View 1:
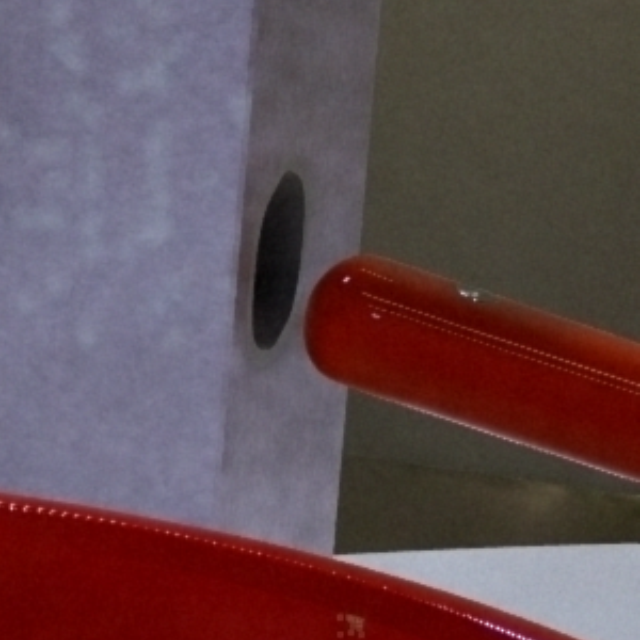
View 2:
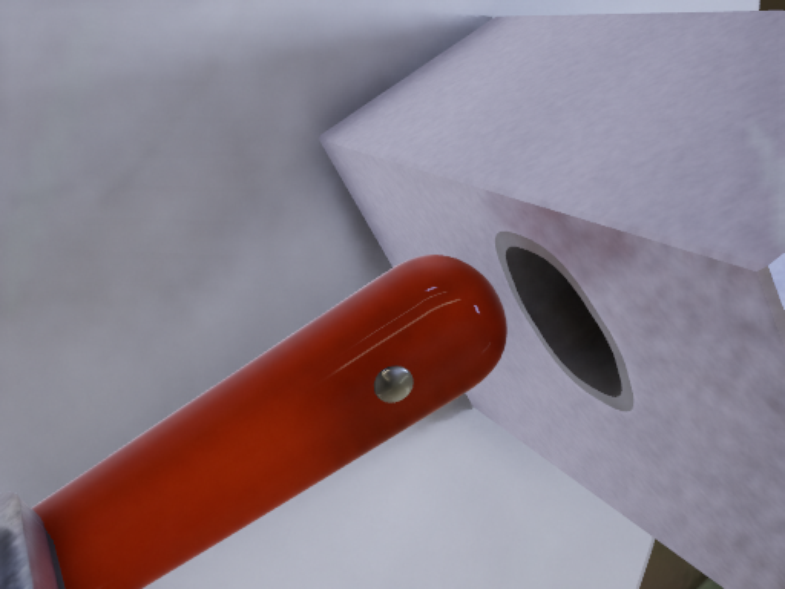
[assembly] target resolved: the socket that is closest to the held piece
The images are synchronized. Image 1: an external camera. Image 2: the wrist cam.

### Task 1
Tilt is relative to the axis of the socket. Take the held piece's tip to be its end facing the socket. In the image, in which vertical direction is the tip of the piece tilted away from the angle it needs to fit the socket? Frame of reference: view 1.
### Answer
Up
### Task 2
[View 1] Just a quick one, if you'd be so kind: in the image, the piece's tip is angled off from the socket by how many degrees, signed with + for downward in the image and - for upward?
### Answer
-11°
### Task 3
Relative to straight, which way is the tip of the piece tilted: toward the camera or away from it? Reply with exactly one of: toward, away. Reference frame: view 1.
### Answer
toward
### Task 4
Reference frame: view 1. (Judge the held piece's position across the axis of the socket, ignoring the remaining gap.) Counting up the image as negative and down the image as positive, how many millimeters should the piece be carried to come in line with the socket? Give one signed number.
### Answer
-3.8 mm
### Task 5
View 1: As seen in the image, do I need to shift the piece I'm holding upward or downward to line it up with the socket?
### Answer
upward
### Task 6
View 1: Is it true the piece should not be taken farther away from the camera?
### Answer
No
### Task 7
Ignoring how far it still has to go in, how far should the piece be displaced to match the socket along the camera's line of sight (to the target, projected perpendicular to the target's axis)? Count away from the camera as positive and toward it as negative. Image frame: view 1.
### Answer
+8.1 mm
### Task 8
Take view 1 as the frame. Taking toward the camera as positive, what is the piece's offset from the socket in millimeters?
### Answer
8.1 mm
